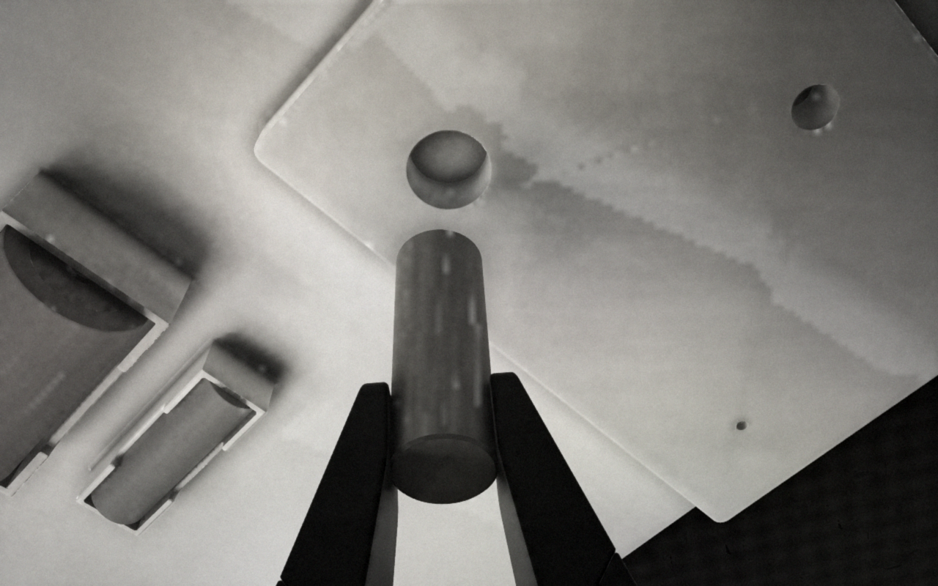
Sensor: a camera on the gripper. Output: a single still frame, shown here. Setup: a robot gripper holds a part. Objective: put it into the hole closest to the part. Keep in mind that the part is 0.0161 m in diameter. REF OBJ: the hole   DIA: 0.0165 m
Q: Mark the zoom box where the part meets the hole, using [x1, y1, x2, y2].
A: [130, 70, 600, 540]
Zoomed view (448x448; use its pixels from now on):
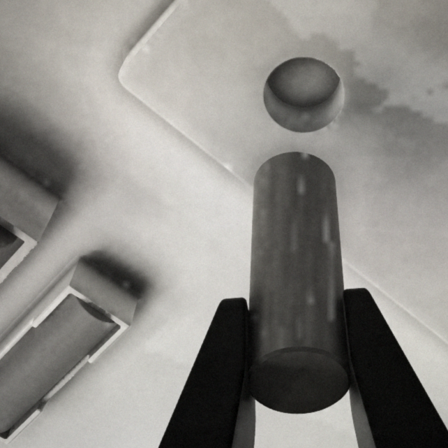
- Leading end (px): (294, 183)
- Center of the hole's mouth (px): (303, 95)
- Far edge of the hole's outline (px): (304, 132)
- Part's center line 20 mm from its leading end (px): (296, 252)
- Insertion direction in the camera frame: [-0.03, -0.50, 0.87]
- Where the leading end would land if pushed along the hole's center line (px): (294, 141)
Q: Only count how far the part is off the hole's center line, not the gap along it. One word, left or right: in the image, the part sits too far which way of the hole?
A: left
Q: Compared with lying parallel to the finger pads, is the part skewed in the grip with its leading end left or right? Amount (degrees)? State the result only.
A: 1.5° right
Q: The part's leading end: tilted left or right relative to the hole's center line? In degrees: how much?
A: 0.5° left
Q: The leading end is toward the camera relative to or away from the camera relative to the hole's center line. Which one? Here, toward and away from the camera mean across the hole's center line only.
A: Away
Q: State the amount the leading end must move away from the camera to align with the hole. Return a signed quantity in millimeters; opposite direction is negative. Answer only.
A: -11
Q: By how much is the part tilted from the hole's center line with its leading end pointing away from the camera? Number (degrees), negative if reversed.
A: -10.3
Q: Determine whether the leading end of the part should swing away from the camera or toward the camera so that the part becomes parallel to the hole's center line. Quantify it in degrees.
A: 10.3° away
